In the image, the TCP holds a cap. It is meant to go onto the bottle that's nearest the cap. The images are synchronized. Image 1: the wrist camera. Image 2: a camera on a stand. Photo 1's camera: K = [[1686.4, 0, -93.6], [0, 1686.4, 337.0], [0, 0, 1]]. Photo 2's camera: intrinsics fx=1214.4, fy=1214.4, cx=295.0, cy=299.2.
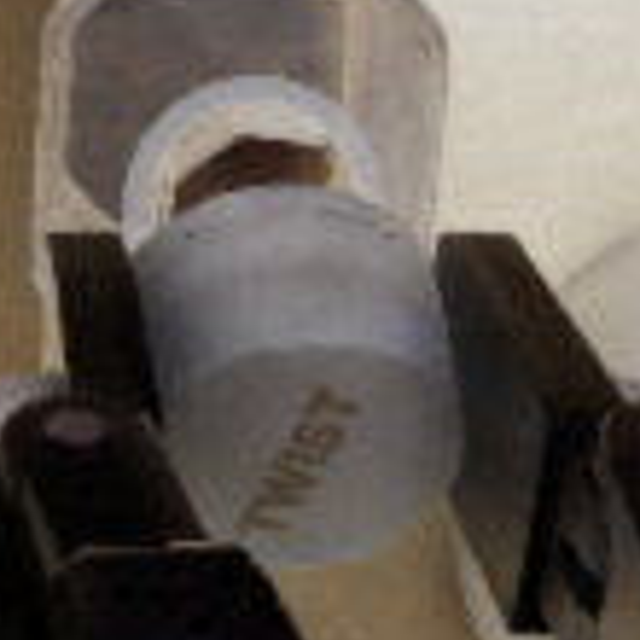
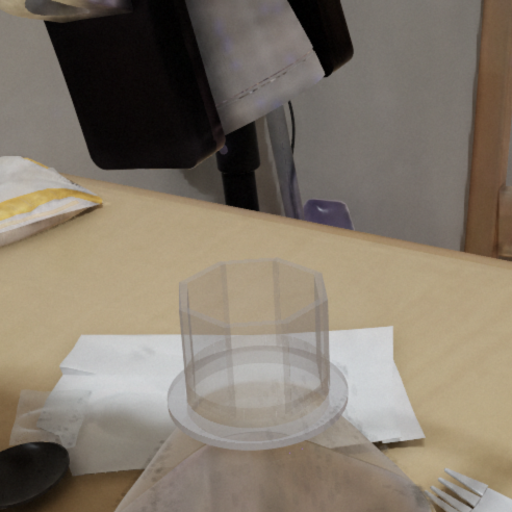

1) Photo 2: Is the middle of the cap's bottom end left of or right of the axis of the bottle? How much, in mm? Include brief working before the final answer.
Leading end at (236, 117), bottle at (251, 290)
Gap along the axis ≈ 30.0 mm
Pushed straight on, it lands at (246, 283)
Its miss has a component of 5.2 px left
Scale that way ≈ 5.83 px/mm
Offset = 5.2 / 5.83 = 0.9 mm
Final answer: 0.9 mm left

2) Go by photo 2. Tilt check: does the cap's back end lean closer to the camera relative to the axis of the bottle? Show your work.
If it were straight, the cap would be seen about 71° from end-on
It's seen about 84° from end-on
Its back end leans 84 - 71 = 13° farther from the camera, so its leading end points closer to the camera
Final answer: no

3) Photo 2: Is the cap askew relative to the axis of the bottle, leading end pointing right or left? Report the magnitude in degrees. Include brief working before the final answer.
Leading end at (236, 117)
10 mm back along its center line: (207, 61)
If it were straight, that would be at (232, 57)
The difference has a component of 25.1 px left
At about 6.32 px/mm, that's 25.1 / 6.32 = 4.0 mm
Its back end leans asin(4.0 / 10) = 24° that way, so its leading end points right
Final answer: 24 degrees right

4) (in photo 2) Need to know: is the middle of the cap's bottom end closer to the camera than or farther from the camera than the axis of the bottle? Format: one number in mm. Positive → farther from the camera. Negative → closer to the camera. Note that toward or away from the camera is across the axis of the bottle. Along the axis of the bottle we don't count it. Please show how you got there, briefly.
Leading end at (236, 117), bottle at (251, 290)
Gap along the axis ≈ 30.0 mm
Pushed straight on, it lands at (246, 283)
Its miss has a component of 7.6 px farther from the camera
Scale that way ≈ 2.64 px/mm
Offset = 7.6 / 2.64 = 2.9 mm
Final answer: 2.9

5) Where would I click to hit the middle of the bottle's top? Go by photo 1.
(264, 234)

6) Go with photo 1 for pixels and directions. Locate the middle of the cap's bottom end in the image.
(269, 314)

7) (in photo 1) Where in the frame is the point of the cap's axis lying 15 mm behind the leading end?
(290, 417)

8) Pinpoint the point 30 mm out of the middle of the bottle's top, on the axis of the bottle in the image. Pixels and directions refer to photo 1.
(289, 291)

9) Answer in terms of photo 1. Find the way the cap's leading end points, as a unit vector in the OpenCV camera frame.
[0.03, -0.65, 0.76]

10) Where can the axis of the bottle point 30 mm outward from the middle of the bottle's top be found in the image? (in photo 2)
(242, 123)

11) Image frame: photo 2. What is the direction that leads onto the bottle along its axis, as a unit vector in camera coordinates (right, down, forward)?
[0.04, 0.89, 0.46]

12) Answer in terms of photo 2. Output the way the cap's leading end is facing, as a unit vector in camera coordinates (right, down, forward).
[0.44, 0.86, 0.25]

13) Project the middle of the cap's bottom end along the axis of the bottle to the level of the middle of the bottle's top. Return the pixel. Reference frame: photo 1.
(247, 254)

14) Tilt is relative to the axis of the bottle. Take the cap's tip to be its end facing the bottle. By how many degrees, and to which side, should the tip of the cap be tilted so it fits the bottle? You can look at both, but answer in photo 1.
4° to the right

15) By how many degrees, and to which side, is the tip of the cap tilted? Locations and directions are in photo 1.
4° to the left
